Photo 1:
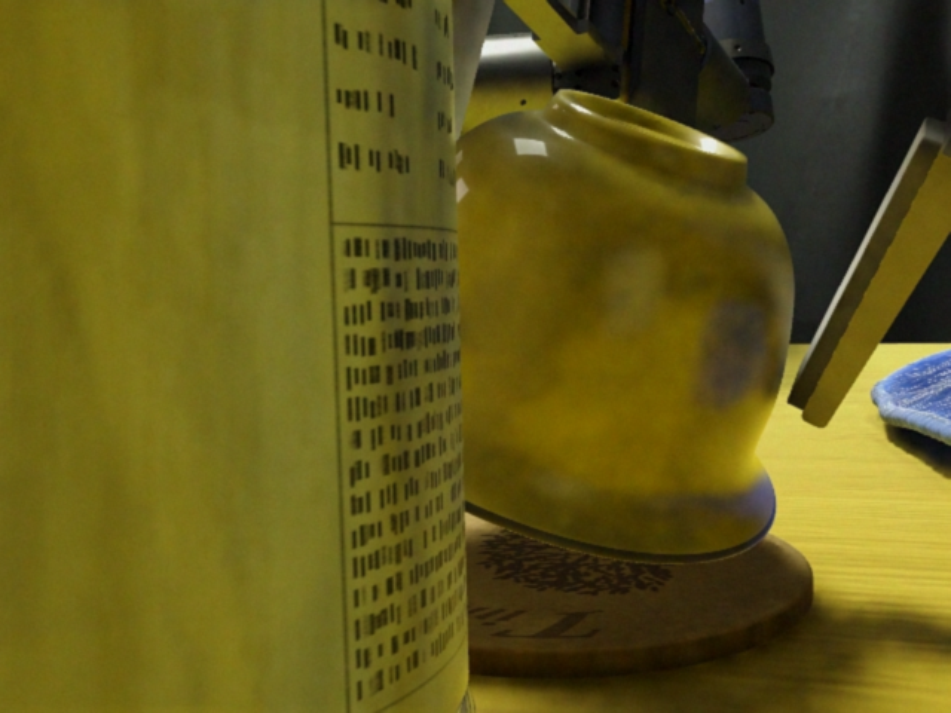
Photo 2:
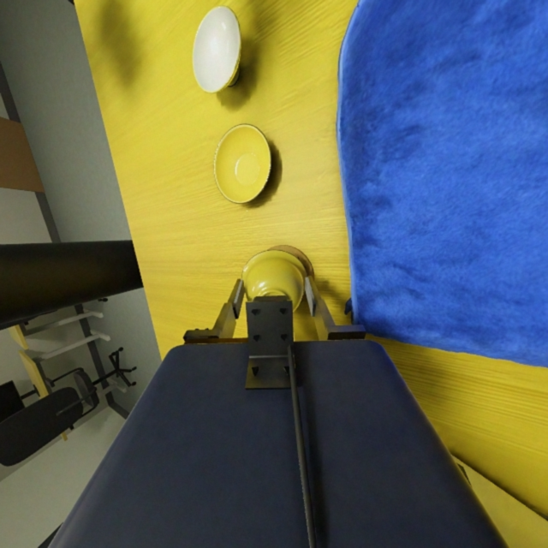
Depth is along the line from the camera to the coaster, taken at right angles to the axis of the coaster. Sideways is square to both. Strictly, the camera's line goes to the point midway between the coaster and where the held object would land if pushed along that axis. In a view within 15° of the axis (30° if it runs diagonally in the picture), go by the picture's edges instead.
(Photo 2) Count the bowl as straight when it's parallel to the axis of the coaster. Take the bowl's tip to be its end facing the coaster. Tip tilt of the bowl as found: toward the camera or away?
As found, the tip is tilted 16° away from the camera.
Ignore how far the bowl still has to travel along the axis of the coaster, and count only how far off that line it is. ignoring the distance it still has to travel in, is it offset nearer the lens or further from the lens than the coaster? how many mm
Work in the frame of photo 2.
further from the lens, 1 mm
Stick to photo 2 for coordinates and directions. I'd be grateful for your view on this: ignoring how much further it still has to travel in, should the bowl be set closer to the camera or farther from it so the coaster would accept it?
closer
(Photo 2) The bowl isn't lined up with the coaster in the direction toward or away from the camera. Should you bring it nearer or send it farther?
Nearer
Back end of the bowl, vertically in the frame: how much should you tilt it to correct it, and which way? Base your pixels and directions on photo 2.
22°, up
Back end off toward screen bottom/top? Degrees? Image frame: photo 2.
Toward screen bottom, 22°
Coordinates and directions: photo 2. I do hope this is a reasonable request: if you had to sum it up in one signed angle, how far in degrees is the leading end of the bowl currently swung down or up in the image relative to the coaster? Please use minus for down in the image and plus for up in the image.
+22°
